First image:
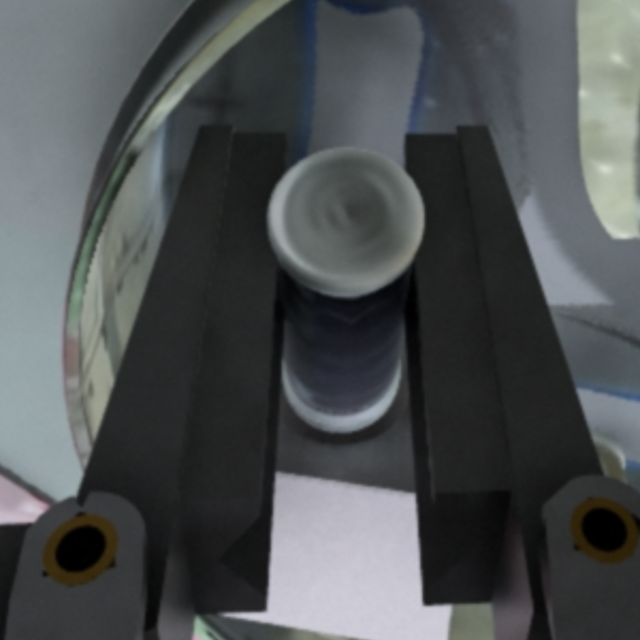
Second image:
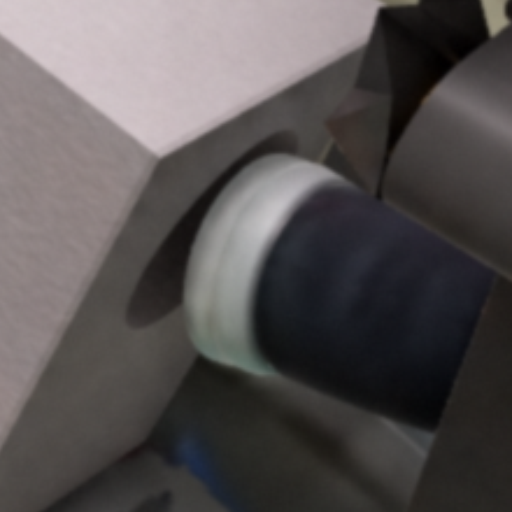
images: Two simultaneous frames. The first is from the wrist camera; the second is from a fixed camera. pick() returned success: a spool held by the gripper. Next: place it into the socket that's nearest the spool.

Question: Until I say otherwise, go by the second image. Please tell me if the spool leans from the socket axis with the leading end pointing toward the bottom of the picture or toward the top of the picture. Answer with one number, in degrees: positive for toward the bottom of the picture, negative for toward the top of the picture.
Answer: 17

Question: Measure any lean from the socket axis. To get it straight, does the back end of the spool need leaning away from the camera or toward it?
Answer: Away from the camera

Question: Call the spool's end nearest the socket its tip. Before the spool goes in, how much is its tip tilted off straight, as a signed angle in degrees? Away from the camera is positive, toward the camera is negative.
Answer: +20°

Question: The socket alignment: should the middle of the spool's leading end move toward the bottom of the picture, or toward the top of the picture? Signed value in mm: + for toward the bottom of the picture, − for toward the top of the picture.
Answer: 0.1
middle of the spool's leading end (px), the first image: (341, 373)
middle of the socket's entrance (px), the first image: (341, 390)
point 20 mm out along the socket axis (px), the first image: (342, 300)
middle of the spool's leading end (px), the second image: (246, 256)
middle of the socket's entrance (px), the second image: (212, 231)
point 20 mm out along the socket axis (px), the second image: (382, 364)
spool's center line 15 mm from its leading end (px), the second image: (388, 302)
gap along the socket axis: 4.1 mm
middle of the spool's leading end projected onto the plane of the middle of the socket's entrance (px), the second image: (213, 230)
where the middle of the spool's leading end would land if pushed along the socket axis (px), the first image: (341, 391)
